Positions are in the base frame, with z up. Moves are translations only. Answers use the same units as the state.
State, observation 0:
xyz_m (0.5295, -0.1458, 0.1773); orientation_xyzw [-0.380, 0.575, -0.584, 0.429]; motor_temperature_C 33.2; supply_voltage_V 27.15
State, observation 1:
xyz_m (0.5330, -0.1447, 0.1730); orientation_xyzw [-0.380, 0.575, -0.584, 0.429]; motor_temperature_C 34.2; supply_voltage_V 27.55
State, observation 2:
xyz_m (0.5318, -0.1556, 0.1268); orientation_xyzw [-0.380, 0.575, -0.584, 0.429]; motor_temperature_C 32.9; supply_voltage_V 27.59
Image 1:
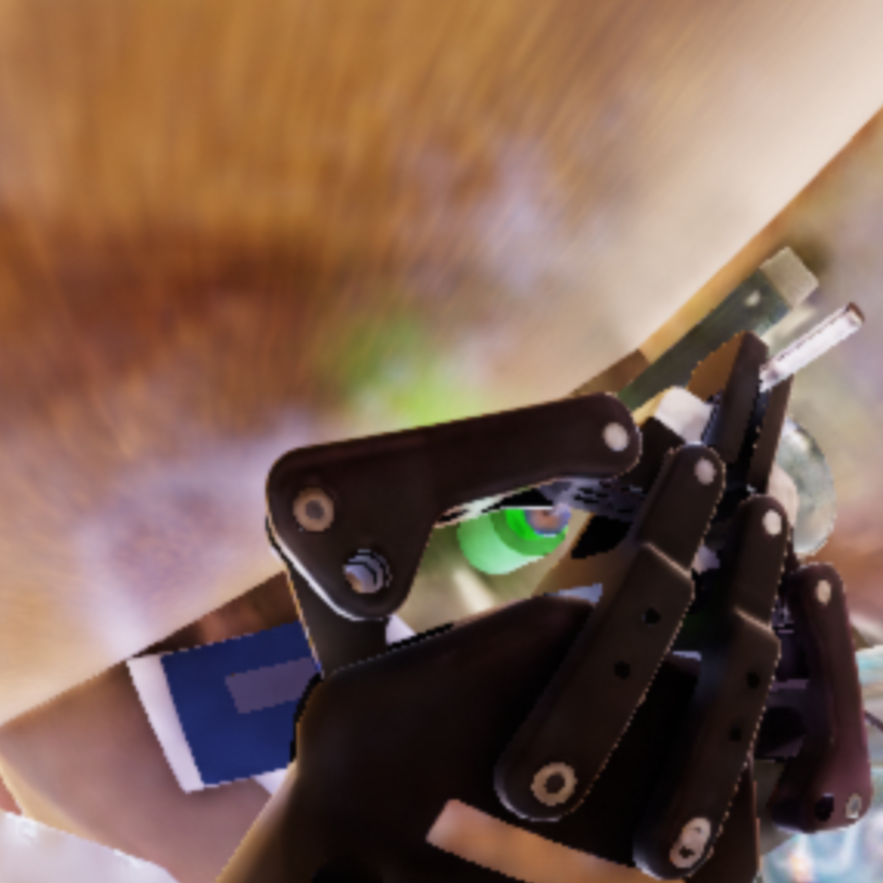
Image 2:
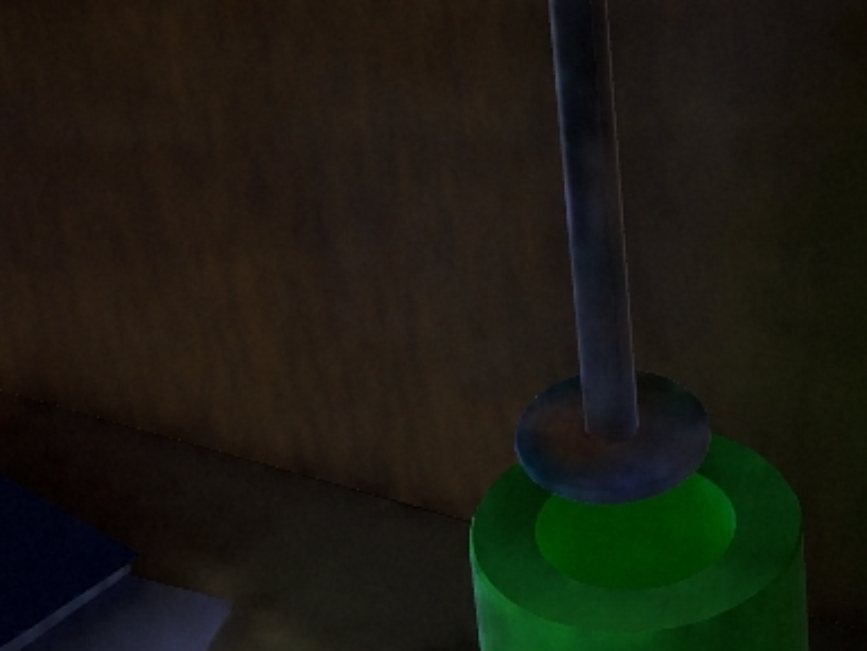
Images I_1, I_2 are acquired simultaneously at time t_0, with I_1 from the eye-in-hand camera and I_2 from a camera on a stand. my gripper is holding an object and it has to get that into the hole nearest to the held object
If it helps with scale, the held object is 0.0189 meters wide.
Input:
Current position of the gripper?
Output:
(0.5318, -0.1556, 0.1268)
